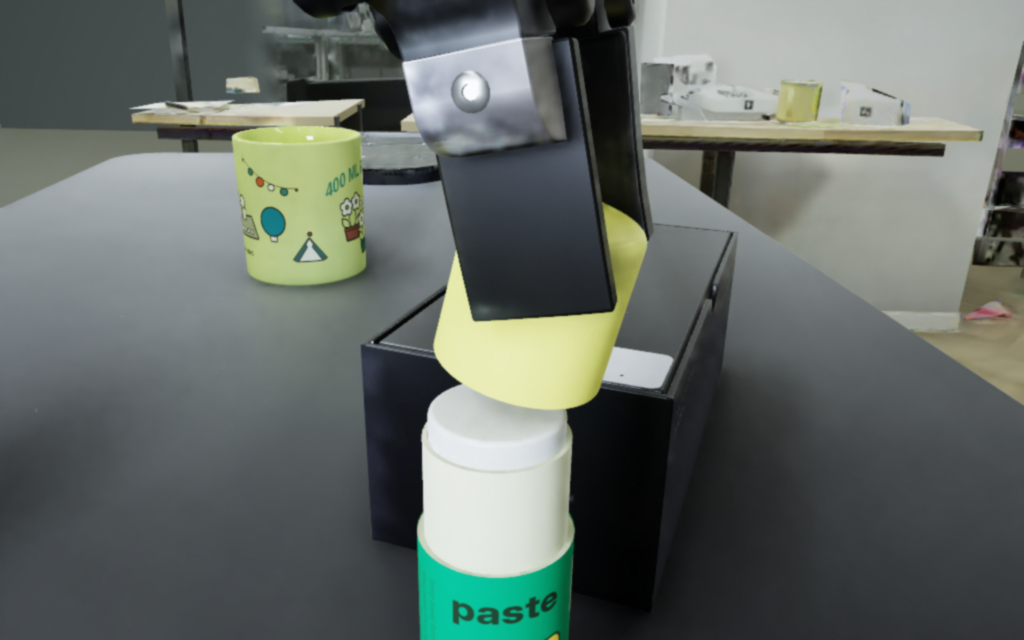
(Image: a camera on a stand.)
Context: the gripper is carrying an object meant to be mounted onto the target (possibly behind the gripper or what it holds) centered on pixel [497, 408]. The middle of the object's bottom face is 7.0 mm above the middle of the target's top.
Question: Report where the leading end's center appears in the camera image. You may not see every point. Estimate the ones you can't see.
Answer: [517, 361]
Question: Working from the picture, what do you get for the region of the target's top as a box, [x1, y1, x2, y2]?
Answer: [426, 377, 567, 444]
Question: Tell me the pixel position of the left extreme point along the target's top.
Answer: [426, 407]
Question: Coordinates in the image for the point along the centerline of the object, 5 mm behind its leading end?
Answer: [524, 337]
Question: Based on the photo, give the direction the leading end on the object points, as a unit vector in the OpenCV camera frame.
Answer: [-0.24, 0.88, 0.41]
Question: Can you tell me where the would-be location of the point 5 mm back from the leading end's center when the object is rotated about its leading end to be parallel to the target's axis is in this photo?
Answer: [518, 336]
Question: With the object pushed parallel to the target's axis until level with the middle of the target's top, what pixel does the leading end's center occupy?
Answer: [516, 396]
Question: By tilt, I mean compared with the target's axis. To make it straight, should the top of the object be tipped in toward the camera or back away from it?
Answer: It should be tipped 3.7 degrees back away from the camera.
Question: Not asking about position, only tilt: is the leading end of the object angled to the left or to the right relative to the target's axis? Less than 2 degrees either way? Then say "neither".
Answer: Left
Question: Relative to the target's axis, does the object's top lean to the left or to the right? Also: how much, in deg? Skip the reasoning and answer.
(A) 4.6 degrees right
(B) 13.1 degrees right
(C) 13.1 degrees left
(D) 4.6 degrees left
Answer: B
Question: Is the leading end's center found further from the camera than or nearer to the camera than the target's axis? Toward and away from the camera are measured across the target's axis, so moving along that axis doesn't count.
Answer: Further
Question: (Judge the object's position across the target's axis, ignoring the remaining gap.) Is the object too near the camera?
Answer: No
